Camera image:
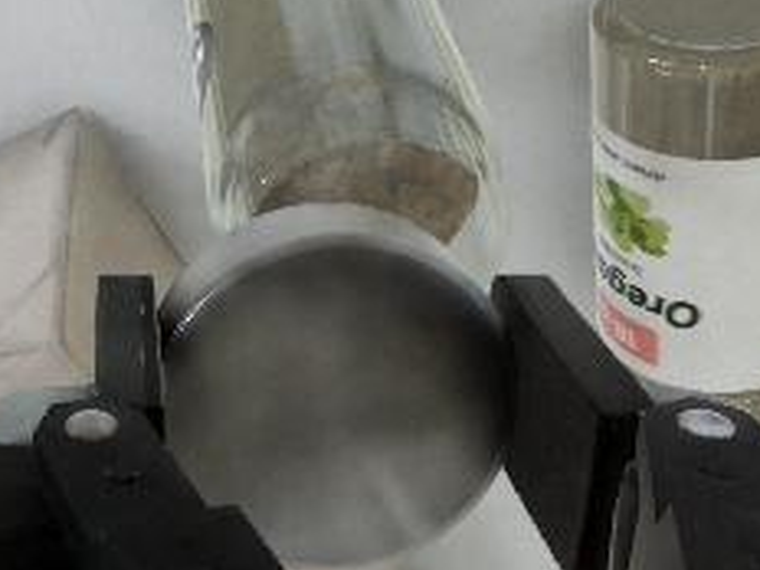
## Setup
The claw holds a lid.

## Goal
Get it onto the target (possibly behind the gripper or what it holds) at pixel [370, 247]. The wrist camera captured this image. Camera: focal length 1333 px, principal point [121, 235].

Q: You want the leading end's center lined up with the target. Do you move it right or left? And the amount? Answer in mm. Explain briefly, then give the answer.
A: Leading end at [318, 370], target at [370, 247]
Gap along the axis ≈ 21.4 mm
Pushed straight on, it lands at [298, 266]
Its miss has a component of 74.1 px left
Scale that way ≈ 7.23 px/mm
Offset = 74.1 / 7.23 = 10.2 mm
So: Right, 10.2 mm
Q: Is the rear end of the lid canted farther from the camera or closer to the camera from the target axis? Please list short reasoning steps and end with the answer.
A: If it were straight, the lid would be seen about 43° from end-on
It's seen about 25° from end-on
Its rear end leans 43 - 25 = 18° closer to the camera, so its leading end points farther from the camera
So: Closer
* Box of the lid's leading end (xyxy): [144, 201, 492, 526]
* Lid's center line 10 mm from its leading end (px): [332, 401]
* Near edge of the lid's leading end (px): [272, 209]
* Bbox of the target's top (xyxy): [230, 129, 509, 351]
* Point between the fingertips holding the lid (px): [315, 340]
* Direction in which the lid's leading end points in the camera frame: [-0.03, -0.29, 0.96]
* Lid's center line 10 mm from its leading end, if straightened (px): [329, 425]
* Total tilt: 20 degrees
